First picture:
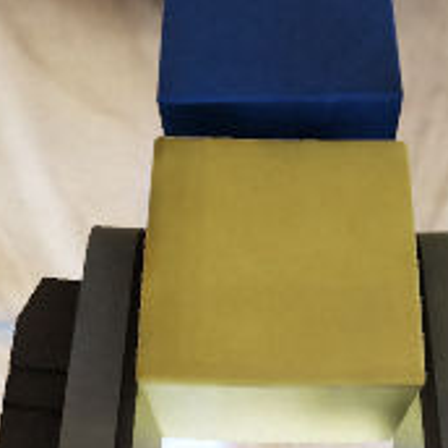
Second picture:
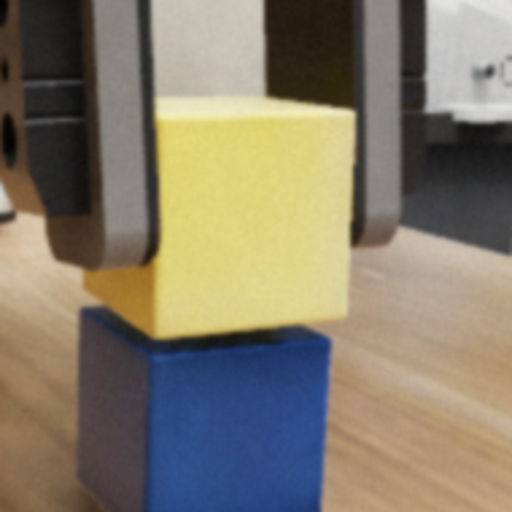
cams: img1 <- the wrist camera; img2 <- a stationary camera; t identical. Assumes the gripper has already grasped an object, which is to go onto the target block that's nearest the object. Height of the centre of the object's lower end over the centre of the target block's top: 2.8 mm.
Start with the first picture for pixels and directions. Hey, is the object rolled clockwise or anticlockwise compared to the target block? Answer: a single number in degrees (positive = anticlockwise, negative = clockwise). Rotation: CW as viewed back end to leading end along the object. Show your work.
Across its leading end, its midline runs from [163, 190] to [394, 194]
Matched to the target block, that would run from [163, 191] to [394, 193]
So it's rolled about 1° clockwise
=> -1

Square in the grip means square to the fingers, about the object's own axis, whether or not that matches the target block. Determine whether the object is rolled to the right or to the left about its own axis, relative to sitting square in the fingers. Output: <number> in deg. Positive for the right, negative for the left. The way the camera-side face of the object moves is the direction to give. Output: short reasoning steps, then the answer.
Across its leading end, its midline runs from [163, 190] to [394, 194]
Square in the fingers, that would run from [163, 190] to [394, 193]
So it's rolled about 1° to the right
=> 1

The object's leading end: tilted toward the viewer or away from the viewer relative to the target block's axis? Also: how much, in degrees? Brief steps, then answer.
If it were straight, the object would be seen about 63° from end-on
It's seen about 64° from end-on
Its back end leans 64 - 63 = 1° away from the viewer, so its leading end points toward the viewer
=> toward, 1°

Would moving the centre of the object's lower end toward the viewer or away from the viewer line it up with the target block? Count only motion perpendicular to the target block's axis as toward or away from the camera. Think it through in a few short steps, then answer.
The first picture: leading end at [279, 193], target block at [280, 161]
The second picture: leading end at [208, 305], target block at [201, 321]
Let g be the gap along the axis, d the offset away from the first picture's camera, and s the offset to the right in the first picture
s ≈ -0.3 mm
In the first picture it looks 3.7 mm out along the axis: 0.88 g + 0.48 d = 3.7
In the second picture it looks 2.1 mm out along the axis: 0.97 g - 0.22 d + 0.11 s = 2.1
Solving: g = 2.8 mm, d = 2.6 mm
=> toward

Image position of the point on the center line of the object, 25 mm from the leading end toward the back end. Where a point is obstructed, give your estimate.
[278, 411]

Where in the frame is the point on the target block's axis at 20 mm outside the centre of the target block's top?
[286, 331]

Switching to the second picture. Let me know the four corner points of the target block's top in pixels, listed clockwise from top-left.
[76, 305], [241, 294], [336, 337], [150, 354]

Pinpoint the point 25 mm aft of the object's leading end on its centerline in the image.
[212, 110]

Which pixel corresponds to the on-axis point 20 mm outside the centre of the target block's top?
[207, 169]

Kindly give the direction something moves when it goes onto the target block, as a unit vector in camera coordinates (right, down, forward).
[-0.04, 0.98, 0.18]

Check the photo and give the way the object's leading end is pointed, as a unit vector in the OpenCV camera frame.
[-0.02, 0.98, 0.20]

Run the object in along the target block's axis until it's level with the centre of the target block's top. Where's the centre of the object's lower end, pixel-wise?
[207, 325]

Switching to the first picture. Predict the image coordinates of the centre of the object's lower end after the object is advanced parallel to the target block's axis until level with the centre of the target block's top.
[278, 171]

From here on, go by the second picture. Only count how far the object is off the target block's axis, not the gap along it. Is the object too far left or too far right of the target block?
right

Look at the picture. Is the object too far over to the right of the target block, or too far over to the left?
right

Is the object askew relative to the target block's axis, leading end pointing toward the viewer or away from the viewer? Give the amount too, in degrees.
away, 1°

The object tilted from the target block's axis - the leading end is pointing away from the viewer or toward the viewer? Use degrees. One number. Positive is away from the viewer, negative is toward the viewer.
1
